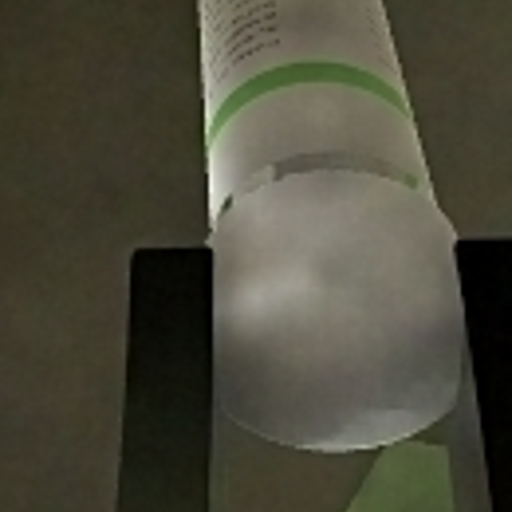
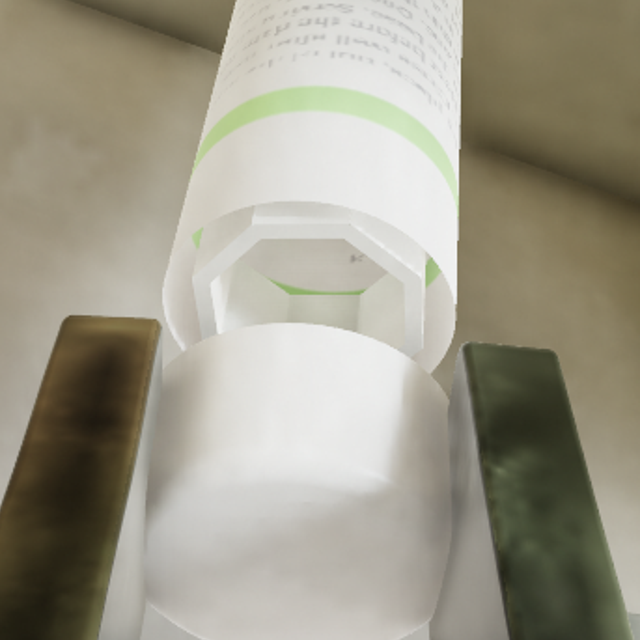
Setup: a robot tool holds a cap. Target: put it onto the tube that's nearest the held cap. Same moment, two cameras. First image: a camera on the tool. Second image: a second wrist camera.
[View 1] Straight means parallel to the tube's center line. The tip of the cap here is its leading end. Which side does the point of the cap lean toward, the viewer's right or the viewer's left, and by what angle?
The viewer's right, 2°
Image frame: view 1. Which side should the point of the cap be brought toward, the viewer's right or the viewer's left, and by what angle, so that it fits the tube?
The viewer's left, 2°
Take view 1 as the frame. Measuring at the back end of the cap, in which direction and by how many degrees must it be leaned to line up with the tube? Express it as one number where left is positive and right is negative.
-2°
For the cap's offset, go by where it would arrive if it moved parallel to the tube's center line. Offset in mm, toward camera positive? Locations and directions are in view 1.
4.4 mm
